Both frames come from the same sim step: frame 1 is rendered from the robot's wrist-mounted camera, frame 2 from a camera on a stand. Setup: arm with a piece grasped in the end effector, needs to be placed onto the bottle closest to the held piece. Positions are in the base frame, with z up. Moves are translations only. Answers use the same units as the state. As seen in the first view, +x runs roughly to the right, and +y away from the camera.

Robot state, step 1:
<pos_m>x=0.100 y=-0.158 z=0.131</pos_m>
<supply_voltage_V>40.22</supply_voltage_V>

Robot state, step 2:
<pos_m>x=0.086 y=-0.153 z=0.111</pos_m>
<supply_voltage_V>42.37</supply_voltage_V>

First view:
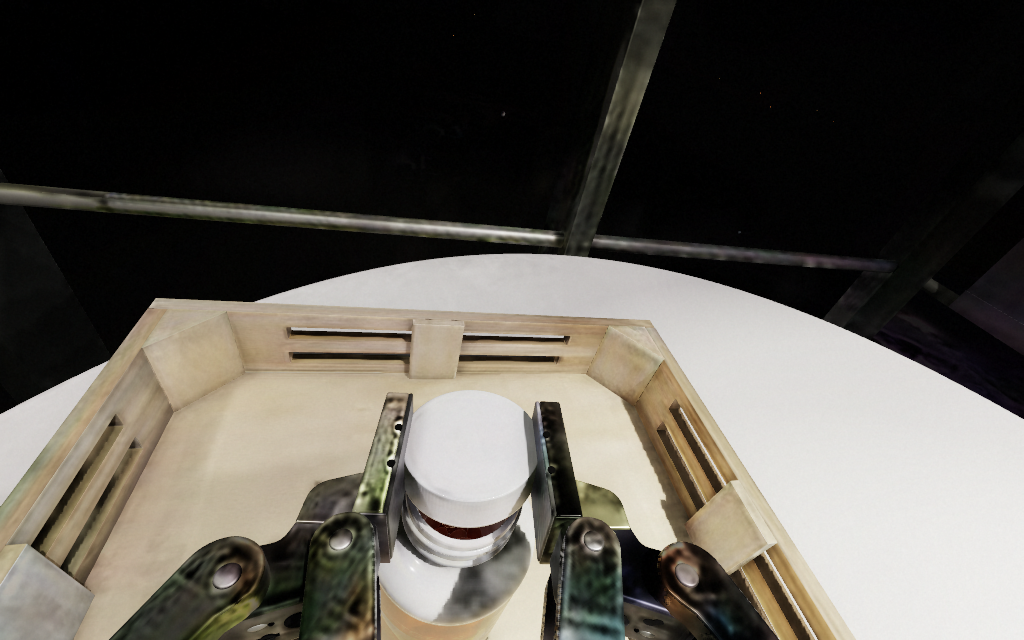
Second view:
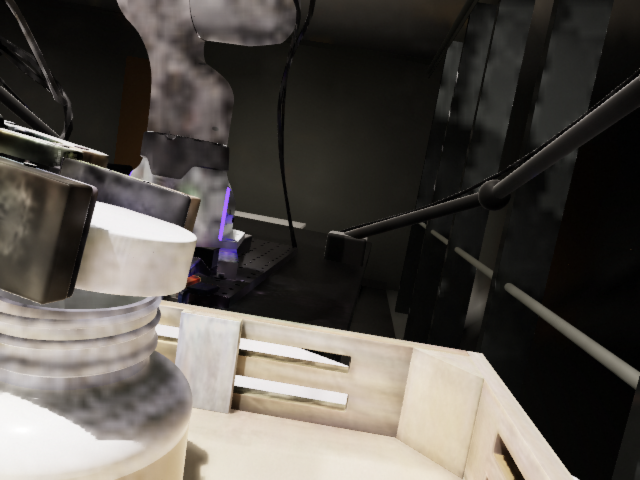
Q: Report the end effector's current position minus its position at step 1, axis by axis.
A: x=-0.014 y=0.005 z=-0.020

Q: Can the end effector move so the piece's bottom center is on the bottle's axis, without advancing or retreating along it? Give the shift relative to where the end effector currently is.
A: x=0.000 y=-0.004 z=0.000

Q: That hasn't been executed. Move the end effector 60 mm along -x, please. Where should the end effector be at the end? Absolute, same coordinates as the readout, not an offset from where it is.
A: x=0.026 y=-0.153 z=0.111
